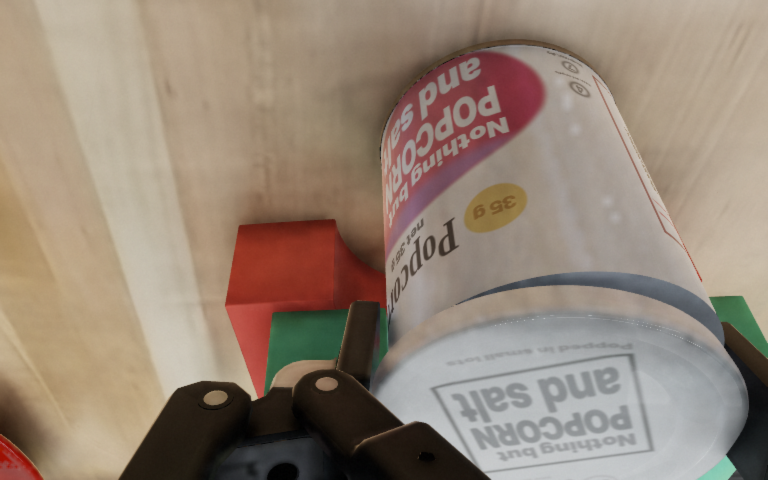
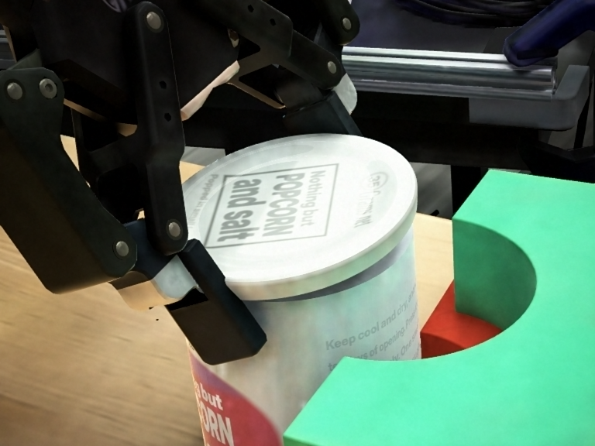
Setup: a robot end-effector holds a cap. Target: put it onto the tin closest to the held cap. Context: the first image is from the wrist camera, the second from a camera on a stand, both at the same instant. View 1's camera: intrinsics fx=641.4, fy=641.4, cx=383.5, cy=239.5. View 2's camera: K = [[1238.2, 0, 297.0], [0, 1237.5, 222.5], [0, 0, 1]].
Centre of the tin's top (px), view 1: [552, 378]
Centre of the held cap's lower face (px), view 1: [544, 406]
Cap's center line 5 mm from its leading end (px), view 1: [547, 425]
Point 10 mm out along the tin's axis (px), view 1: [562, 418]
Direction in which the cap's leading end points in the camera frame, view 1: [0.06, -0.67, 0.74]
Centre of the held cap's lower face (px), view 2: [288, 220]
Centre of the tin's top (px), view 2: [291, 232]
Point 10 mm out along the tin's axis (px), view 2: [287, 203]
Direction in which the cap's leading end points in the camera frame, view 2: [0.20, 0.82, 0.53]
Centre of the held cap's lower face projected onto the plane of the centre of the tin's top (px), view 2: [290, 237]
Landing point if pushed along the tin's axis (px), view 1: [539, 382]

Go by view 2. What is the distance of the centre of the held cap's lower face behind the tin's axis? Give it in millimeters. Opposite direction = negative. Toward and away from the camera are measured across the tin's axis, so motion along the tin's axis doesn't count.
-3

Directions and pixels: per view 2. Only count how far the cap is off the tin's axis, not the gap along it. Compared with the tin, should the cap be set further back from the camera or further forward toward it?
Further back

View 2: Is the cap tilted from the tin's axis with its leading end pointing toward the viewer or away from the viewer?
Away

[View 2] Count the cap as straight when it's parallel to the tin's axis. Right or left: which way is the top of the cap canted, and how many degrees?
Left, 6 degrees

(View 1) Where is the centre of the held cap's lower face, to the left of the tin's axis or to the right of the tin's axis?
Left
